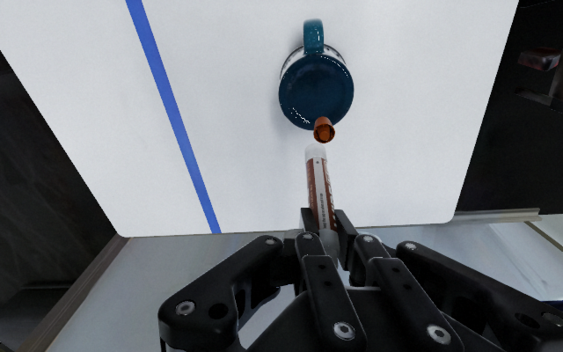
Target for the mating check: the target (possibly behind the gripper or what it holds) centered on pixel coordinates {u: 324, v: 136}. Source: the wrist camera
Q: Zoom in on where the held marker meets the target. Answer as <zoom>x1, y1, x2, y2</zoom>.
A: <zoom>270, 90, 370, 190</zoom>
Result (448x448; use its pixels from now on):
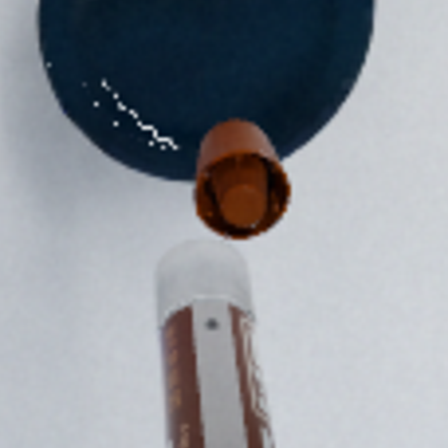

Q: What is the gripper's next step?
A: Swing the held marker's tail end 13 degrees toward the camera, pivoting on its leading end. Shift the held marker 0.0095 m right and 0.0080 m toward the camera. Then slide it straight on.

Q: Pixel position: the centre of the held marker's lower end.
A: (200, 275)

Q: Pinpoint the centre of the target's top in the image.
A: (244, 207)

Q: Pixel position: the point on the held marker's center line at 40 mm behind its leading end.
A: (218, 434)

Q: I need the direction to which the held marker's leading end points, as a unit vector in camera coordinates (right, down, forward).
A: [0.02, -0.71, 0.70]

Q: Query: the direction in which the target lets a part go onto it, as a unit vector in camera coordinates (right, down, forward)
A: [0.07, -0.54, 0.84]

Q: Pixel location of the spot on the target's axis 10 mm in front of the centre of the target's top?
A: (247, 229)

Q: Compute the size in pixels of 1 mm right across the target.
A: 5.4

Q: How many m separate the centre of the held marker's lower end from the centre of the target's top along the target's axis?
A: 0.0099 m

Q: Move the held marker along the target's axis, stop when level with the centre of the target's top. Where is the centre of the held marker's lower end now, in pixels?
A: (199, 252)
